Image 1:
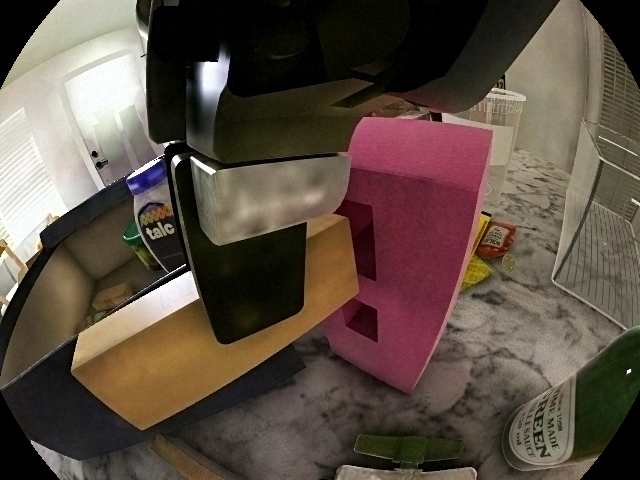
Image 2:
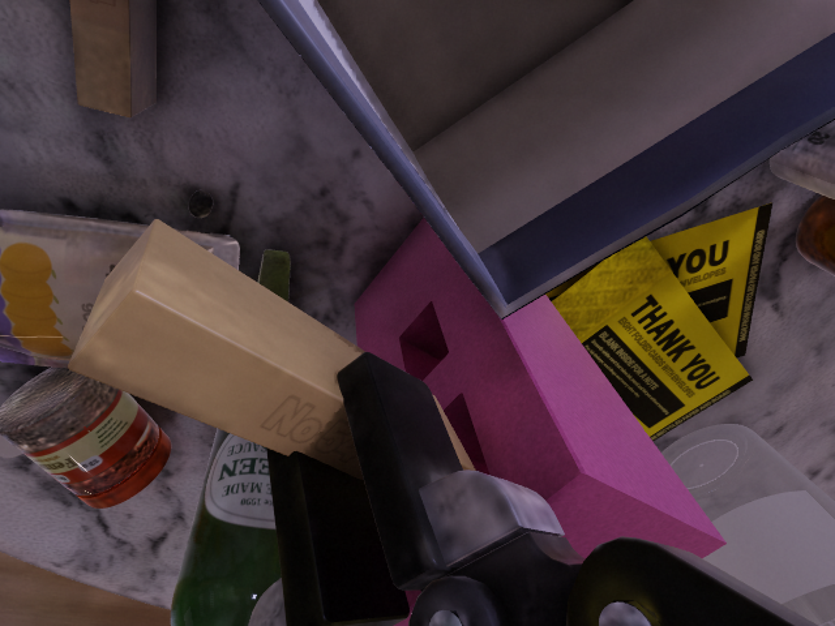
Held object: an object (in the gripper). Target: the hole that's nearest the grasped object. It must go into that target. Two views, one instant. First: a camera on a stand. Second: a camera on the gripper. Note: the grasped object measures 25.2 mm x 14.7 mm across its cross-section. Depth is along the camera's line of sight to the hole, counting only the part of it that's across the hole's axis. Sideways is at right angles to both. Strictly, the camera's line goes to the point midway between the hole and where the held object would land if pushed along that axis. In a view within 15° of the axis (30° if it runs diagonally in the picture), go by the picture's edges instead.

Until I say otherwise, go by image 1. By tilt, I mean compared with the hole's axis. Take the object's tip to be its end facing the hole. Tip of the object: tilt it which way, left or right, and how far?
12° to the left
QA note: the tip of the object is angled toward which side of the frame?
Right
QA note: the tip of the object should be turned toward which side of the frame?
Left
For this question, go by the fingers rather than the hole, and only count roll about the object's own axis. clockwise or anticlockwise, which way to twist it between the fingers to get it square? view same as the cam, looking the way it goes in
clockwise
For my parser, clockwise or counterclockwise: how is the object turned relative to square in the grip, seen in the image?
counterclockwise
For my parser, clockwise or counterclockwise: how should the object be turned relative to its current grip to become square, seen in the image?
clockwise
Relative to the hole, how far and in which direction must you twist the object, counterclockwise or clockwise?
Twist it 8° clockwise.
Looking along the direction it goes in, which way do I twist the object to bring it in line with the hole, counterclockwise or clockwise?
Twist it 8° clockwise.
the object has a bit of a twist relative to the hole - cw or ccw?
ccw
